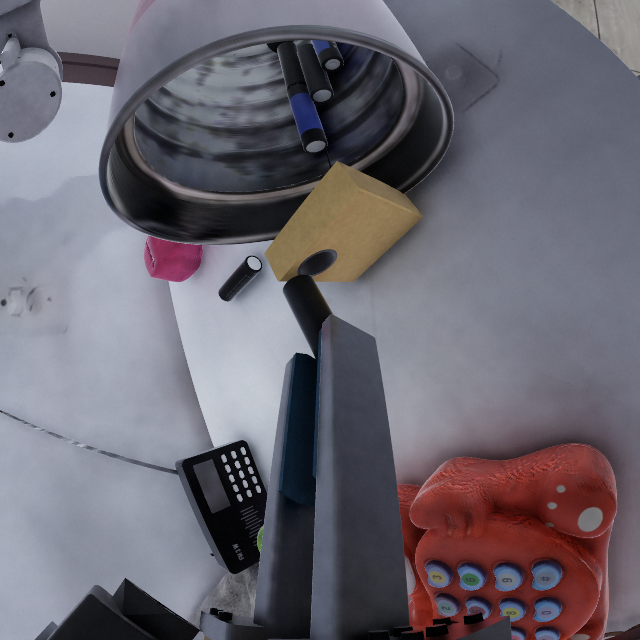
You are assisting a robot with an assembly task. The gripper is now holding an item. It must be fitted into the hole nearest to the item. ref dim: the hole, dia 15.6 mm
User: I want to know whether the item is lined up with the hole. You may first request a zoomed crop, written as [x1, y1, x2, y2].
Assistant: [240, 240, 370, 370]
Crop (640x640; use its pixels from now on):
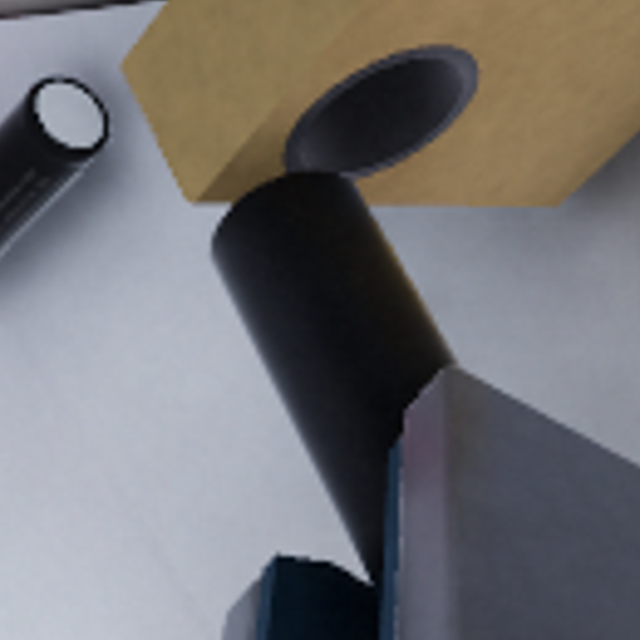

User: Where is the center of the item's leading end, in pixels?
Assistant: (277, 213)

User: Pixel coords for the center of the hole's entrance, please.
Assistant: (382, 117)

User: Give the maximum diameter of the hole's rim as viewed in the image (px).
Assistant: 182

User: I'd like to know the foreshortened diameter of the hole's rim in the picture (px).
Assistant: 83

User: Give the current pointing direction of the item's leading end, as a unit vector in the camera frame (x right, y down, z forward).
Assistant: [-0.42, -0.78, 0.46]

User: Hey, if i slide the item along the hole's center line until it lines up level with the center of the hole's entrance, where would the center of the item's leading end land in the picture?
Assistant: (268, 195)

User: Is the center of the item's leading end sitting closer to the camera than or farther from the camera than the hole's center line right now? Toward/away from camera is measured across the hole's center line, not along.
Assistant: farther

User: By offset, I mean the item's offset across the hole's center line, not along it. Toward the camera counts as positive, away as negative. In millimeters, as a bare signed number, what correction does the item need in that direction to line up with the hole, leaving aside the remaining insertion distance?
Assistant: 2.4

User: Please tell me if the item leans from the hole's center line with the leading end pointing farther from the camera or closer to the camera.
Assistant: farther

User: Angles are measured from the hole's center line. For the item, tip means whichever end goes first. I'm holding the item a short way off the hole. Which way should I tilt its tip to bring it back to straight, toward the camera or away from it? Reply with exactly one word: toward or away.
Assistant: toward
